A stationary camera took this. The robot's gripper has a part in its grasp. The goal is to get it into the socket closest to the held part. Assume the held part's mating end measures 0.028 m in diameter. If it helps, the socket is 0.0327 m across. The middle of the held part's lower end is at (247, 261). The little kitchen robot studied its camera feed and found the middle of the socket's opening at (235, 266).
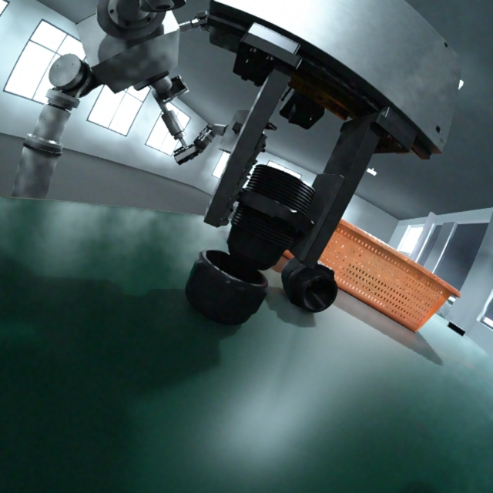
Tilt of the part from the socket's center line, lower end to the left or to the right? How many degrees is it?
right, 2 deg

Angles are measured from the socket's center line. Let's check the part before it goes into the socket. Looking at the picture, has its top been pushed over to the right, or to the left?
Left

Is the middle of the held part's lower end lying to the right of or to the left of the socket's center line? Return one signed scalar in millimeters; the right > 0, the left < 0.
+4.3

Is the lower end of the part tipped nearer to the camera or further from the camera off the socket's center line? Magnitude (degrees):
nearer, 3 deg

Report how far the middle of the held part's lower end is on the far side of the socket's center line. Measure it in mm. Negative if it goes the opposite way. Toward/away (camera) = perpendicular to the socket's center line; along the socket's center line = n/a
-0.4
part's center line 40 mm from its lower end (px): (281, 188)
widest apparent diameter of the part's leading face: 45 px
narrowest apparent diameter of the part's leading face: 9 px
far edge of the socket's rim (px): (239, 259)
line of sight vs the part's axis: 79 deg
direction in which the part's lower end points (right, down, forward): [-0.41, 0.90, 0.14]
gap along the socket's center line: 5.3 mm
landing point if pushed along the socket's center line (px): (243, 270)
